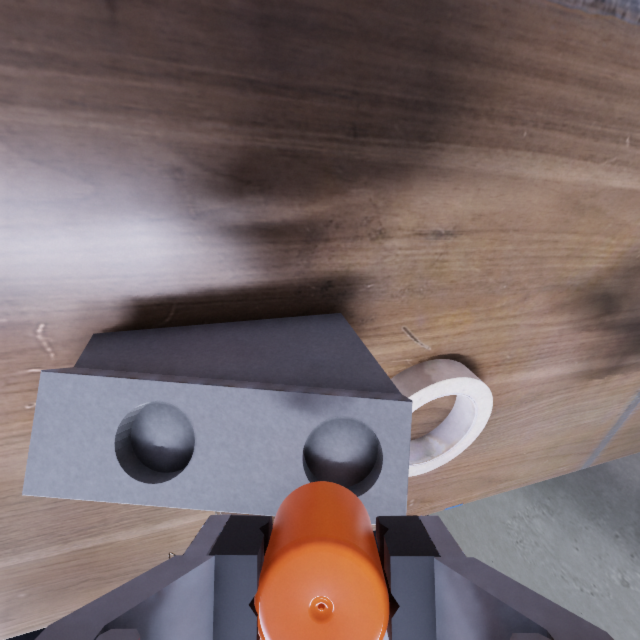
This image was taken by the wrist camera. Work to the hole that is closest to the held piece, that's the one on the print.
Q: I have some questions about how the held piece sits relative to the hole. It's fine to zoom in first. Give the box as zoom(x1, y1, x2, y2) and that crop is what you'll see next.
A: zoom(140, 320, 460, 640)
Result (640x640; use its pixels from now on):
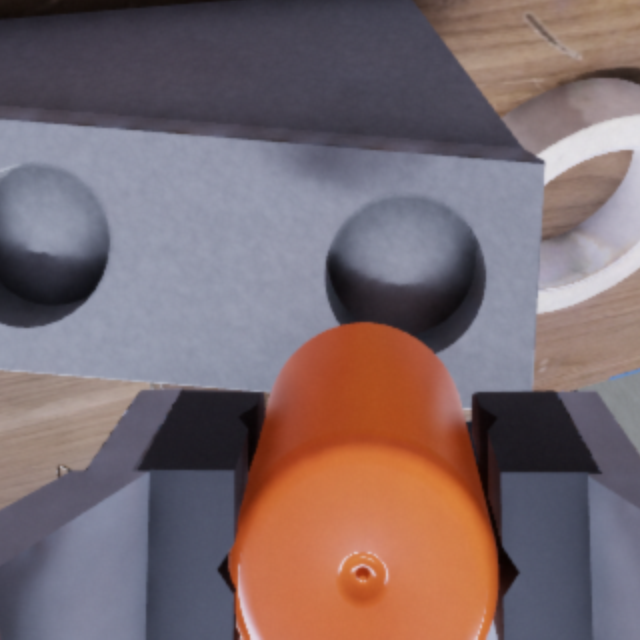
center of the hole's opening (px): [405, 275]
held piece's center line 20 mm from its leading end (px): [363, 544]
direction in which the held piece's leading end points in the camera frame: [0.01, 0.07, 1.00]
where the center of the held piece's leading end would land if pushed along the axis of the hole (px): [362, 314]
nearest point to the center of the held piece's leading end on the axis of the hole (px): [424, 367]
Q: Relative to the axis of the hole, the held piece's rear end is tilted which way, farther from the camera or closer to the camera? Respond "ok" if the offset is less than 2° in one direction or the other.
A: ok
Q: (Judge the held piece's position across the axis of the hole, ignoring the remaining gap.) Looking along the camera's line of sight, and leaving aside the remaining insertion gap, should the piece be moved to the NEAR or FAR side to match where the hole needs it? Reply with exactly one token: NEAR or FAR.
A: NEAR
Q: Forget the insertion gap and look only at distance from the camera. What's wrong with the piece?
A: Too far from the camera.
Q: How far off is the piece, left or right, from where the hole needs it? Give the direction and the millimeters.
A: 8.9 mm left
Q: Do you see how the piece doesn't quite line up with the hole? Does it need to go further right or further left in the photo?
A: It needs to go further right.
